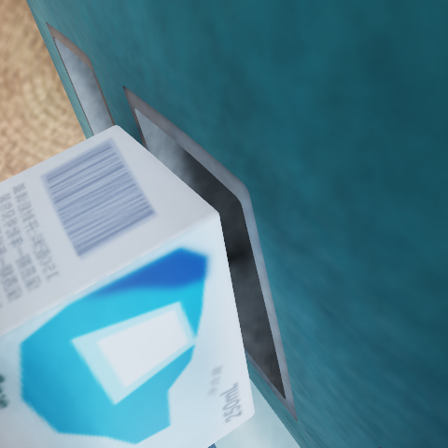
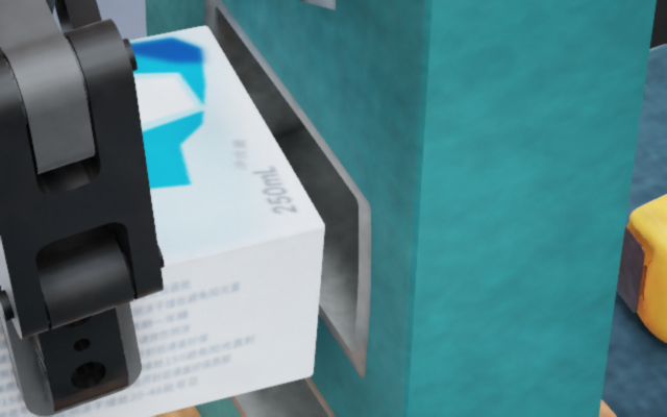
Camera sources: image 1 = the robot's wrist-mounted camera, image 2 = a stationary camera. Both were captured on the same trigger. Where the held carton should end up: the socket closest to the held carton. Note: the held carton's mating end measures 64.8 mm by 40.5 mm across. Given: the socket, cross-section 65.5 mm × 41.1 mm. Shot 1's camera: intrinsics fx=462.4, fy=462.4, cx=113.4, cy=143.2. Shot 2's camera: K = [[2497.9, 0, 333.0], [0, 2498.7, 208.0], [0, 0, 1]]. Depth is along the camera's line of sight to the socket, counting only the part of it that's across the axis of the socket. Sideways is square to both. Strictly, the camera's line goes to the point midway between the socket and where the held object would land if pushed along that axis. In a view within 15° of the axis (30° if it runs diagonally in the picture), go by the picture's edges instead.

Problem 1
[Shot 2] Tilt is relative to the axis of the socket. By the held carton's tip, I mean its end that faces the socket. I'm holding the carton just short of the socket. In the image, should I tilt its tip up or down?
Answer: Up

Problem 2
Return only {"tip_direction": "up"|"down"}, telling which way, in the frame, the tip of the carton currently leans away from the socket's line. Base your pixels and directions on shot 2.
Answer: {"tip_direction": "down"}

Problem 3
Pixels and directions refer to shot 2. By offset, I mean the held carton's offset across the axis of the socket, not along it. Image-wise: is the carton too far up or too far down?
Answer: Too far down
